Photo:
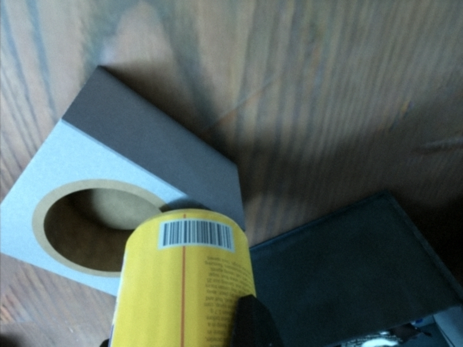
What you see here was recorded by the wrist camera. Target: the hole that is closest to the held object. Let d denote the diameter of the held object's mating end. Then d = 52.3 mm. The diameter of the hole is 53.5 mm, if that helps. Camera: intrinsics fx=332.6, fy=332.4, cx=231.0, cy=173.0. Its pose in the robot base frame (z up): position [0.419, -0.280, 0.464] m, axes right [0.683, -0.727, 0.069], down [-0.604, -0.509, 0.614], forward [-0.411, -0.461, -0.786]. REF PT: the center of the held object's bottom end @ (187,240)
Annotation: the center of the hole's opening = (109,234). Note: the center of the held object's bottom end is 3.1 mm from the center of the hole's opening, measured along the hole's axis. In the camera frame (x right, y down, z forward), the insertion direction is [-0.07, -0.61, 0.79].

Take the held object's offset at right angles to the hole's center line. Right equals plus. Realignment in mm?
-33 mm
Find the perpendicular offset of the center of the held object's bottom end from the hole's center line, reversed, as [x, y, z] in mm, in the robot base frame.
[-21.2, 26.2, 0.0]
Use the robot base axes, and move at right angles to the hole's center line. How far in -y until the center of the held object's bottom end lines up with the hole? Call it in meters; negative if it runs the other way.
-0.026
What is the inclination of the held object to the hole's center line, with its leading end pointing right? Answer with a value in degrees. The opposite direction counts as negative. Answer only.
-3
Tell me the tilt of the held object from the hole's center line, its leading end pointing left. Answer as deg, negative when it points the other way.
3
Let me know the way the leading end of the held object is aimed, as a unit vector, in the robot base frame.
[0.09, 0.11, -0.99]
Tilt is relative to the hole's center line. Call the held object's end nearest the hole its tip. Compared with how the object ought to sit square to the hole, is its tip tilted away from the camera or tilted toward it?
Toward it
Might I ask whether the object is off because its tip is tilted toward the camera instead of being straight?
Yes
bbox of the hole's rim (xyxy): [43, 188, 171, 271]
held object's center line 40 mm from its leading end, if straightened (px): (184,331)
